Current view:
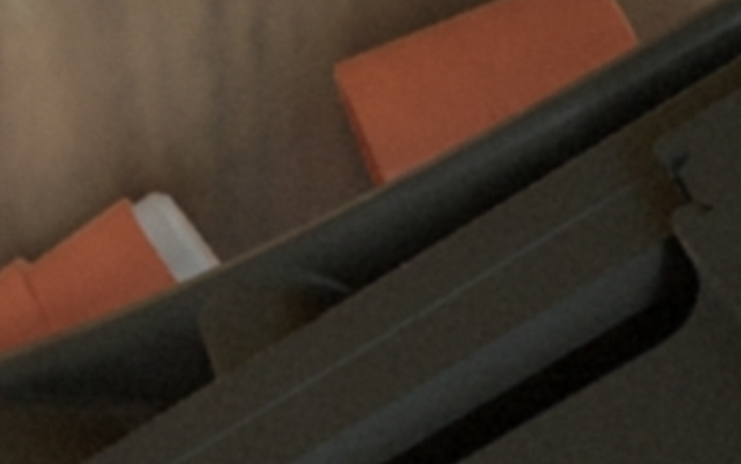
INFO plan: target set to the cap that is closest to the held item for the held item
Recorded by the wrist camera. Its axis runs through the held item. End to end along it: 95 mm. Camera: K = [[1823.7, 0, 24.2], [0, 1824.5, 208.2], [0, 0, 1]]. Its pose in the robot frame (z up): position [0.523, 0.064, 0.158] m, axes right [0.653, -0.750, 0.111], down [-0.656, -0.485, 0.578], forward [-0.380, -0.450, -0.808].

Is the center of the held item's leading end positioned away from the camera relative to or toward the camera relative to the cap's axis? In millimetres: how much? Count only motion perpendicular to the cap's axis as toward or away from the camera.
Unclear from this view: probably between 9 mm toward and 17 mm away. A closer look or another angle would help.

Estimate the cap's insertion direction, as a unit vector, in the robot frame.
[0.89, -0.45, 0.00]

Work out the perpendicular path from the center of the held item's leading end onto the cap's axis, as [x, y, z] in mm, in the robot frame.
[0.2, 0.5, -2.6]

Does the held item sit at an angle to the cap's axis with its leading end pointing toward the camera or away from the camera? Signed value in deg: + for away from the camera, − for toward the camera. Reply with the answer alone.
+1

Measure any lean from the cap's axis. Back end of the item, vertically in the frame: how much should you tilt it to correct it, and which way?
14°, up

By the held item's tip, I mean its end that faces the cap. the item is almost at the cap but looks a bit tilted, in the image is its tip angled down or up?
its tip is angled up.
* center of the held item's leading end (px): x=221, y=271
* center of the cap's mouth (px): x=380, y=186
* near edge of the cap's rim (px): x=385, y=184
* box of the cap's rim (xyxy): [336, 77, 426, 297]
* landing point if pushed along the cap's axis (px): x=389, y=205
